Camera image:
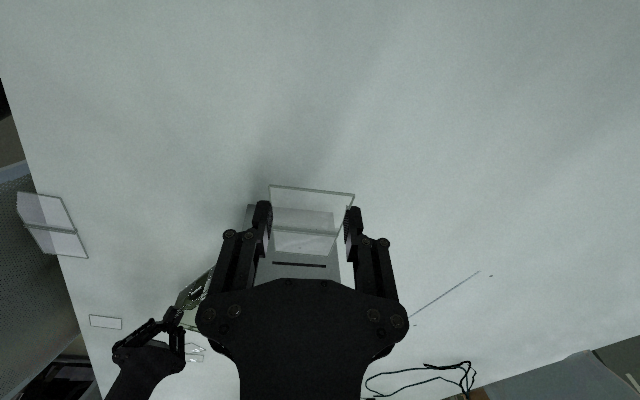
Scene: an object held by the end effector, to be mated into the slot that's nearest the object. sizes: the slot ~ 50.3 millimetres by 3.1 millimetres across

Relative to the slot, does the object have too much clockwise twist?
Yes.
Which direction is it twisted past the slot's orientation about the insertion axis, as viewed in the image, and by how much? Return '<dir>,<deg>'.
clockwise,4
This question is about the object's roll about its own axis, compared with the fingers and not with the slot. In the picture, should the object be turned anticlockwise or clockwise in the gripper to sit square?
anticlockwise
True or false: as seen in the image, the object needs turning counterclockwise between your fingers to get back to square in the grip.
True
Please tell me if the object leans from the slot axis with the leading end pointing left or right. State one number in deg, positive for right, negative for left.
+1
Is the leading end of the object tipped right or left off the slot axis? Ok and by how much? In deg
Right, 1 deg
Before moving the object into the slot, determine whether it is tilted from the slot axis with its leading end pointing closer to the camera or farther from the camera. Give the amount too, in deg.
Farther, 18 deg
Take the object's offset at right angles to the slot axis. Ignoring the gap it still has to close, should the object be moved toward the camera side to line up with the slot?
Yes
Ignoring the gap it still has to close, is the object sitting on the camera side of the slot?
No
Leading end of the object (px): [302, 253]
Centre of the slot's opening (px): [299, 264]
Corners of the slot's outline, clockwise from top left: [272, 261], [325, 265], [326, 267], [272, 264]
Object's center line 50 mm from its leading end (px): [305, 232]
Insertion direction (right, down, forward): [-0.19, 0.72, 0.66]
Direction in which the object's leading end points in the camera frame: [-0.11, 0.50, 0.86]
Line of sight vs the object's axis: 19 deg
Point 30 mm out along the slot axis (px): [304, 244]
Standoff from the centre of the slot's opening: 13.6 mm
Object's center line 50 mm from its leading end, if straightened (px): [311, 215]
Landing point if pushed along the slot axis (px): [299, 262]
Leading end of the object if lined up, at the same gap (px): [301, 256]
